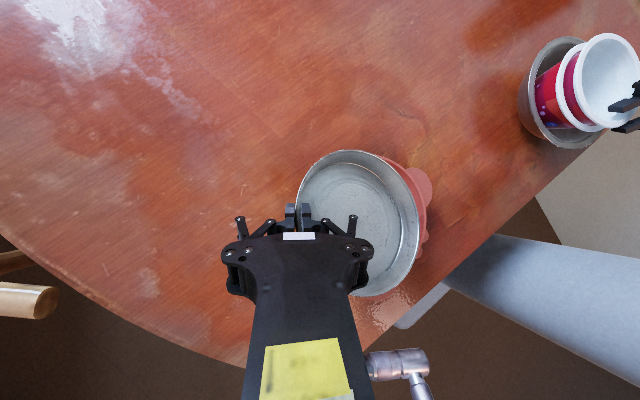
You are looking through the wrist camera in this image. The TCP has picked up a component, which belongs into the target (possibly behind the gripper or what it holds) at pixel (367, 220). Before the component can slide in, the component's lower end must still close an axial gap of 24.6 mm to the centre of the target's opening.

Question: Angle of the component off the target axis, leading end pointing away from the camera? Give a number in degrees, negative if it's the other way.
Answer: -8.1
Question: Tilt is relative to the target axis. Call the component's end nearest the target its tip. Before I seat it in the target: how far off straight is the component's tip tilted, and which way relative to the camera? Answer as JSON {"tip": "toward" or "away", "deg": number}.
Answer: {"tip": "toward", "deg": 8.1}
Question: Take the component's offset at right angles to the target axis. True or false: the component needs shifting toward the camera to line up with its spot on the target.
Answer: False
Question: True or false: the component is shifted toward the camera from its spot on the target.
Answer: True
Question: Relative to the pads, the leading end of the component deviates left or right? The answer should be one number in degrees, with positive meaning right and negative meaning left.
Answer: -17.1
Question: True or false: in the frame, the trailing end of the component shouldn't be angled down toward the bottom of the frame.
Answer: False
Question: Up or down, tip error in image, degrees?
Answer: Down 17.2°
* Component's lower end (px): [353, 221]
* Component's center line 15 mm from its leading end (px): [361, 218]
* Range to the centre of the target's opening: 26.9 cm
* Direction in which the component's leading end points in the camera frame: [-0.41, 0.22, 0.89]
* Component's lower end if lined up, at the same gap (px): [376, 223]
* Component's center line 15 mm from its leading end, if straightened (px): [359, 222]
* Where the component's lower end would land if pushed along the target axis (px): [345, 218]
